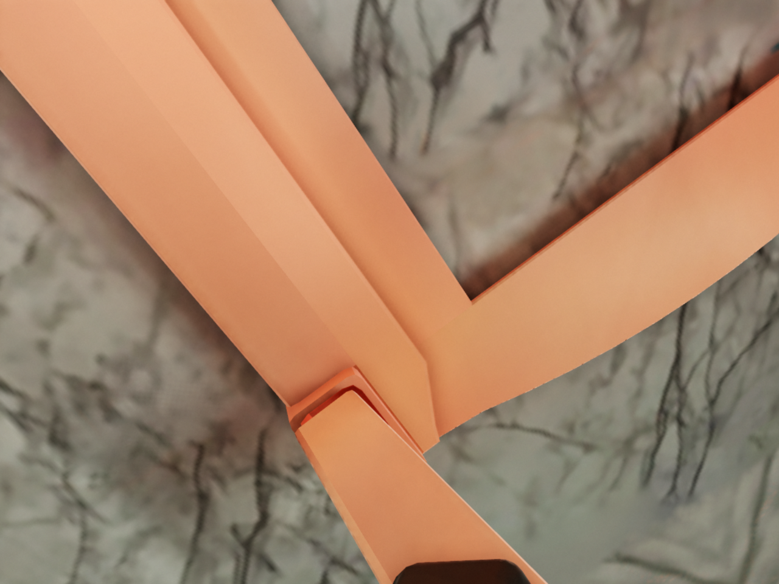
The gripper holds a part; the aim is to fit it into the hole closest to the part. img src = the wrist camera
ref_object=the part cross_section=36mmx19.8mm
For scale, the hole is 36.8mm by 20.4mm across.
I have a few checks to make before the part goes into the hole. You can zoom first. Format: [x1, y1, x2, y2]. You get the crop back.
[190, 274, 500, 584]
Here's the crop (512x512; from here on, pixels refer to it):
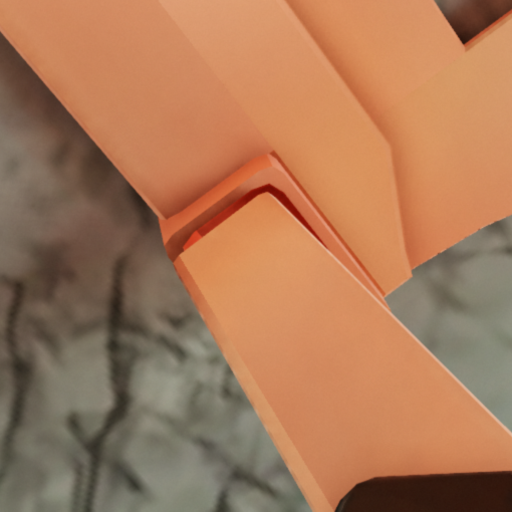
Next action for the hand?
Tilt the part's tail end 7° to the left and 5° away from the viewer, pivoting on its leading end. Turn it 3° anticlockwise, as seen from its tail end. Shift the part 2.1 mm to the right and 1.9 mm away from the viewer. Then guide it straight in.
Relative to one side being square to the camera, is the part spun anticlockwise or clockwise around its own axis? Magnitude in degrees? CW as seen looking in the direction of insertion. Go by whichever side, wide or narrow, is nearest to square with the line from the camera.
1° clockwise
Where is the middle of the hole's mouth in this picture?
(283, 284)
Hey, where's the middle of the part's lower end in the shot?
(278, 306)
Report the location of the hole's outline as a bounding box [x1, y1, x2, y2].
[173, 174, 385, 388]
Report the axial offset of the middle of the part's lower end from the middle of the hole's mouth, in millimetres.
9.0
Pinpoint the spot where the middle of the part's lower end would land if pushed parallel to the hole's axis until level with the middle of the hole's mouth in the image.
(268, 280)
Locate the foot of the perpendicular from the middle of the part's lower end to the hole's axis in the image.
(293, 310)
